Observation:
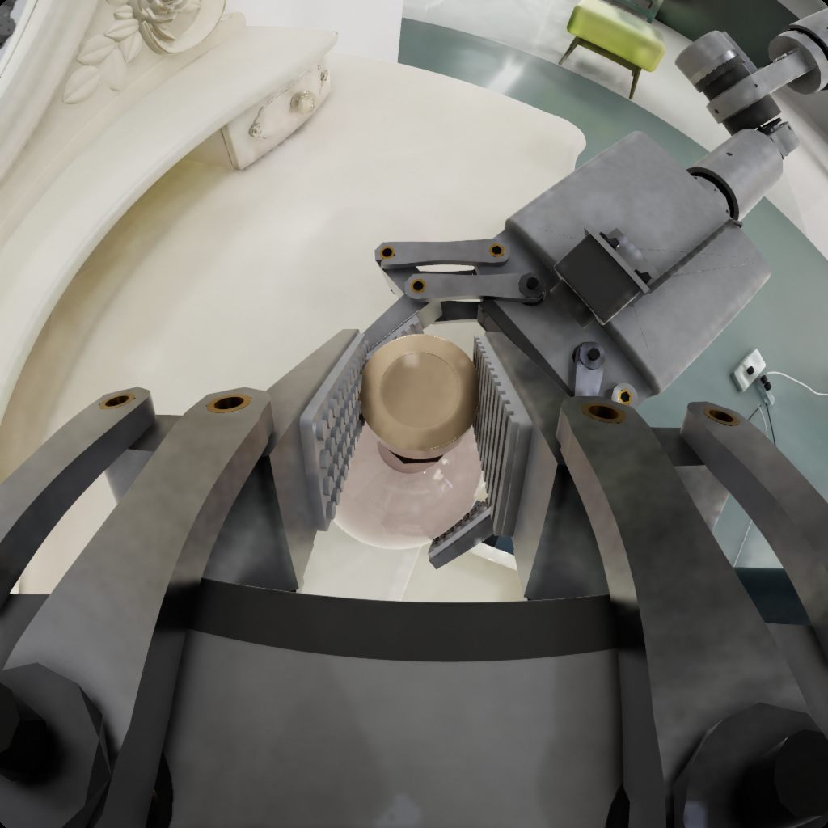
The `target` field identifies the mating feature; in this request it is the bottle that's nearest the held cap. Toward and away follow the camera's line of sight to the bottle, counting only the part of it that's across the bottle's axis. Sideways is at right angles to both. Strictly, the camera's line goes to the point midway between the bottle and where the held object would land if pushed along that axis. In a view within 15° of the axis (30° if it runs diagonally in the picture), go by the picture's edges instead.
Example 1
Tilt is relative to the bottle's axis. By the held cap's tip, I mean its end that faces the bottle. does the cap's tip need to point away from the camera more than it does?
no
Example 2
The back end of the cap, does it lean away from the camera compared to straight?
No
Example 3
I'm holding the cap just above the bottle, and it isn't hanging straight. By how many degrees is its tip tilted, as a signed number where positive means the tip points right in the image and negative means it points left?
6°
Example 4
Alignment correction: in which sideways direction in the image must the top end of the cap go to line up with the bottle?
Right
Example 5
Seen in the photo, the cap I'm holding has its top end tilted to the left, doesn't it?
Yes
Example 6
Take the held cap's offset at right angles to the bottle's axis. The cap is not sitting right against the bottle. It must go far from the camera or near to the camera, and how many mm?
Near to the camera, by 3.3 mm.
